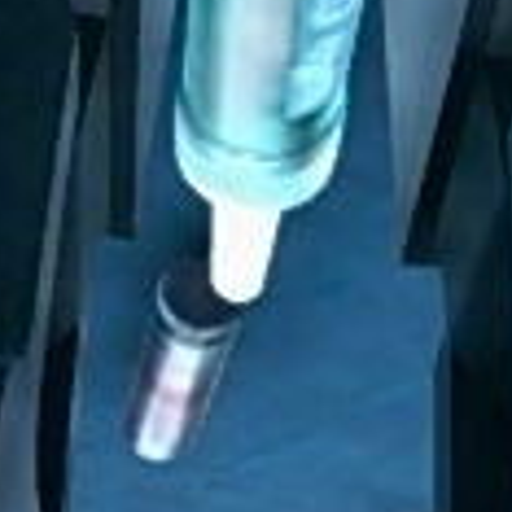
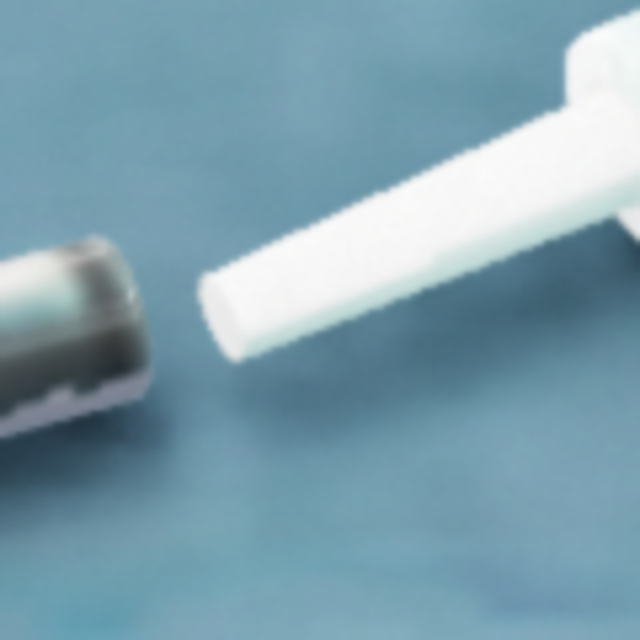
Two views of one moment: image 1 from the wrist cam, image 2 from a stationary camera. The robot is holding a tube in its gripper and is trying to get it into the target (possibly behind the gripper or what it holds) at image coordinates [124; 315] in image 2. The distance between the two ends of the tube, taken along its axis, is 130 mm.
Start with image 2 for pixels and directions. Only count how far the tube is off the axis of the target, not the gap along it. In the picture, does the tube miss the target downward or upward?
It misses downward in the picture.
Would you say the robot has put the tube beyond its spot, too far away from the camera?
No
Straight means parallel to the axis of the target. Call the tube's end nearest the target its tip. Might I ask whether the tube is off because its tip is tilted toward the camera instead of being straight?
Yes
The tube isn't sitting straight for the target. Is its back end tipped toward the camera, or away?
Away
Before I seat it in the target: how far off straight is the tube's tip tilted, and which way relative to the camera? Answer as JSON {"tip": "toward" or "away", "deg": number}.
{"tip": "toward", "deg": 2.2}
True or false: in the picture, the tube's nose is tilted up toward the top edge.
False
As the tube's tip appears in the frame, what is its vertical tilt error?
Tip tilted down
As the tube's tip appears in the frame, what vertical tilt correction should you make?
Tip tilted up
